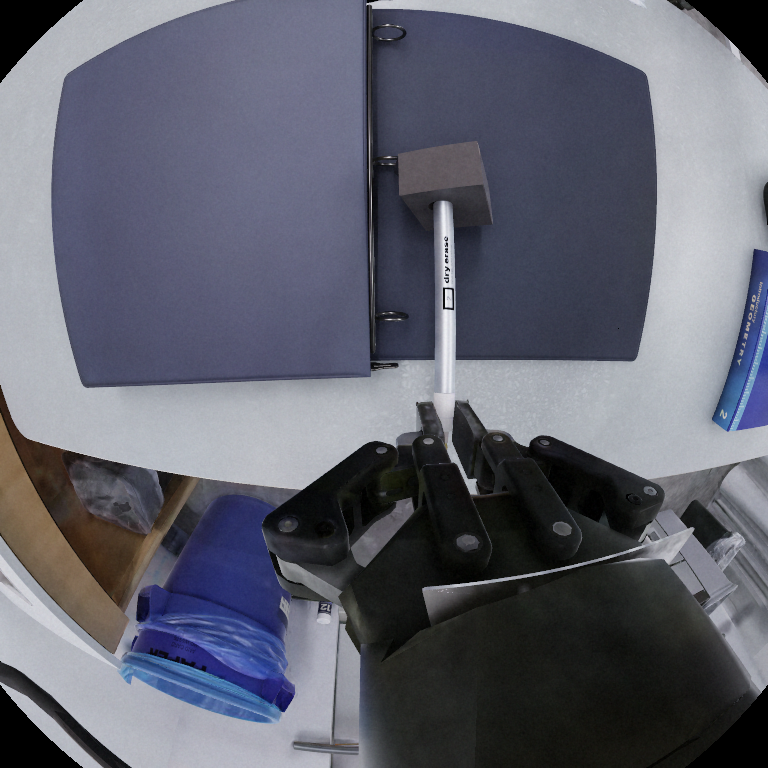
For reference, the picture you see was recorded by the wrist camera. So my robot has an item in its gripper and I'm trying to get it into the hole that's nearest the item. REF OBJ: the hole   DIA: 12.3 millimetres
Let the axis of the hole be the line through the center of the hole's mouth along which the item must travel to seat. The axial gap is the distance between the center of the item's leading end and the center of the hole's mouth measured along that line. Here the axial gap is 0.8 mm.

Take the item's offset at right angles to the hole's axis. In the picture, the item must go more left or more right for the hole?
More left
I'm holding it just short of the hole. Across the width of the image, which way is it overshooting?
To the right.
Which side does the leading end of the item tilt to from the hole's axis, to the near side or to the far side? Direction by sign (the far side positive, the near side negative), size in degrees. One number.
-2
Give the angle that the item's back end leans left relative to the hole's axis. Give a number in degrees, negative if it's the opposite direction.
+1
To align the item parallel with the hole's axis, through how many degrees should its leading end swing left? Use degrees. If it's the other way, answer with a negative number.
+1
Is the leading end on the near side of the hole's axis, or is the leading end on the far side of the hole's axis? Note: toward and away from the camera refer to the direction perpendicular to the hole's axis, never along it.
Near side
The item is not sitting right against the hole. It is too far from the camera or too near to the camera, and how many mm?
Too near to the camera, by 4.3 mm.
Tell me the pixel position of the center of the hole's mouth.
(439, 206)
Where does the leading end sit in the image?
(442, 203)
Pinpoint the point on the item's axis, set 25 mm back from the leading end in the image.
(444, 246)
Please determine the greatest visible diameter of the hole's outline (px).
23
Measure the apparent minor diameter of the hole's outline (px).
10
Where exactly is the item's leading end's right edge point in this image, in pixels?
(452, 203)
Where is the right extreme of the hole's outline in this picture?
(450, 206)
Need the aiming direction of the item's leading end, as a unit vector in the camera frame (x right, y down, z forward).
[0.01, -1.00, -0.06]
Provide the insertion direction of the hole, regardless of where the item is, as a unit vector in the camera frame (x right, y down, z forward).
[0.00, -1.00, -0.03]
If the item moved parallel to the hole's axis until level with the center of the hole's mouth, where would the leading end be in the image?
(442, 202)
